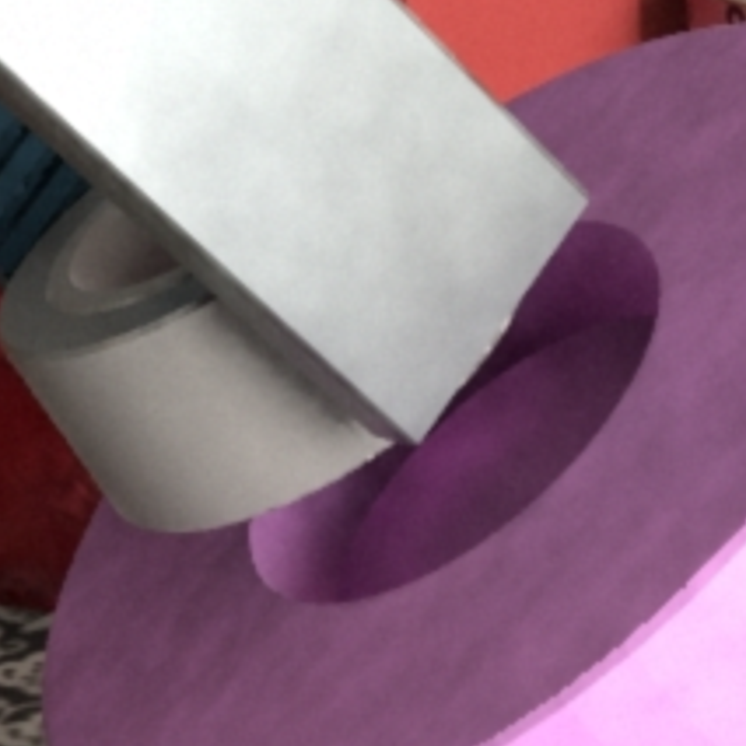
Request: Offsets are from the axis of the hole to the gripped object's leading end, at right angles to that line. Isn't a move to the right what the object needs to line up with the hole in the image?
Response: Yes
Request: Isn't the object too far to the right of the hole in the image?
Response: No
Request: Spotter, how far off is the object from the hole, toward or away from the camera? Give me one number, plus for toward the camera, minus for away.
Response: -11.5 mm
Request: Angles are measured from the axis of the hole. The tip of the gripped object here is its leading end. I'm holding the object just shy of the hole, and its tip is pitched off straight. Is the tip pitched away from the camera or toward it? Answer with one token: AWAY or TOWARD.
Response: TOWARD
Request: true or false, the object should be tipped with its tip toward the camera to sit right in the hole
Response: false
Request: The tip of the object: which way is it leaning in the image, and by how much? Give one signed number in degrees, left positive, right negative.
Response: 9°
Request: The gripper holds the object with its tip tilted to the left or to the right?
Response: The tip is tilted to the left.
